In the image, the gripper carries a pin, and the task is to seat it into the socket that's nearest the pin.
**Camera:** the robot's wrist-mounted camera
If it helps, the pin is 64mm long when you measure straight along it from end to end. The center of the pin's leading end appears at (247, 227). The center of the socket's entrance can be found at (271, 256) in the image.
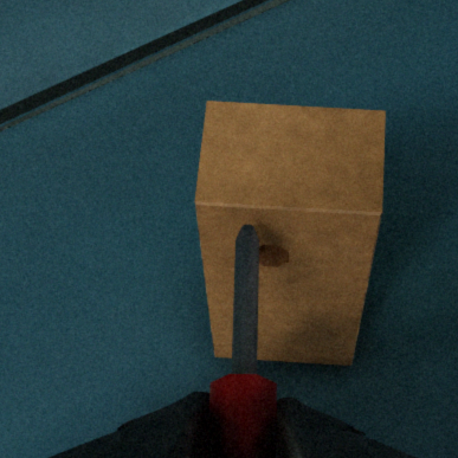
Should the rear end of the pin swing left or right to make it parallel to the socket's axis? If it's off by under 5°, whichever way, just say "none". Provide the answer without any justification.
none

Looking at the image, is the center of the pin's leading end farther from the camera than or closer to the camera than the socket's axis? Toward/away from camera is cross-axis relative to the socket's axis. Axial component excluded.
Closer

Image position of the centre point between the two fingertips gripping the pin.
(243, 419)

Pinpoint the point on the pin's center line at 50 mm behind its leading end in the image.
(242, 444)

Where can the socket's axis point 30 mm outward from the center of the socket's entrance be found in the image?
(261, 371)

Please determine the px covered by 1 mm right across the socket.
4.3

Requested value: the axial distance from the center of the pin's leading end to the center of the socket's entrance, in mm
4.1 mm

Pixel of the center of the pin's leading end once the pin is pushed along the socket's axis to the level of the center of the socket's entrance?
(249, 210)

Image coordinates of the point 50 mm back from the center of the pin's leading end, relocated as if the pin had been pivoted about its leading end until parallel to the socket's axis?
(227, 443)

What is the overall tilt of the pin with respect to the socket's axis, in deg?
3°
